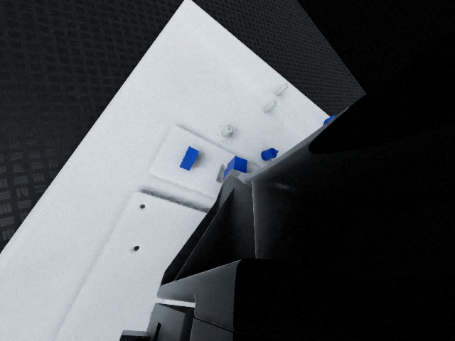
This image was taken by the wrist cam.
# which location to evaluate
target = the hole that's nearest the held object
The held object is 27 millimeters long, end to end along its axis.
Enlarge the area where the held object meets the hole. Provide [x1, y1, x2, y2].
[180, 130, 280, 230]
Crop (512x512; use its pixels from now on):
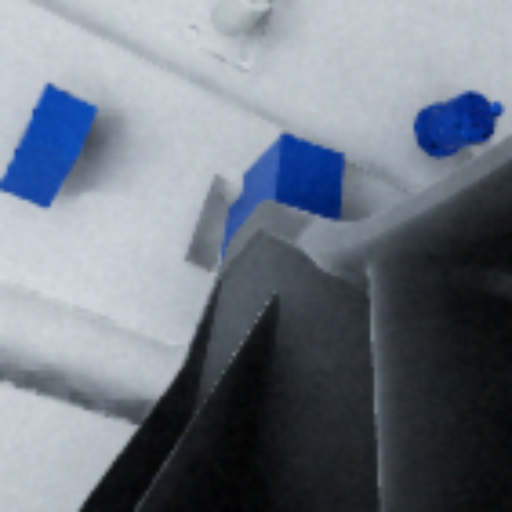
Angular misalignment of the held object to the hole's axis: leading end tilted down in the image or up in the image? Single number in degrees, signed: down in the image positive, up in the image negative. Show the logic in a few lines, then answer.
Leading end at (242, 252)
20 mm back along its center line: (289, 214)
If it were straight, that would be at (291, 241)
The difference has a component of 26.2 px up in the image
At about 6.02 px/mm, that's 26.2 / 6.02 = 4.4 mm
Its tail end leans asin(4.4 / 20) = 13° that way, so its leading end points down in the image
Answer: 13
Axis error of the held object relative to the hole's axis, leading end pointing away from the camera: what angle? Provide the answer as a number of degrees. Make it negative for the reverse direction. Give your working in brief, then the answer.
Leading end at (242, 252)
20 mm back along its center line: (289, 214)
If it were straight, that would be at (291, 241)
The difference has a component of 6.8 px farther from the camera
At about 5.27 px/mm, that's 6.8 / 5.27 = 1.3 mm
Its tail end leans asin(1.3 / 20) = 4° that way, so its leading end points closer to the camera
Answer: -4
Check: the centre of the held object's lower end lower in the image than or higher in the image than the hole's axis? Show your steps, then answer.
Leading end at (242, 252), hole at (223, 225)
Gap along the axis ≈ 4.9 mm
Pushed straight in, it lands at (232, 254)
Its miss has a component of 30.4 px down in the image
Scale that way ≈ 5.06 px/mm
Offset = 30.4 / 5.06 = 6.0 mm
Answer: Lower
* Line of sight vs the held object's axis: 30 degrees
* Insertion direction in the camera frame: [-0.41, 0.15, 0.90]
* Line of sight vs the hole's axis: 24 degrees
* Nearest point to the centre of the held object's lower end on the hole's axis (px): (232, 222)
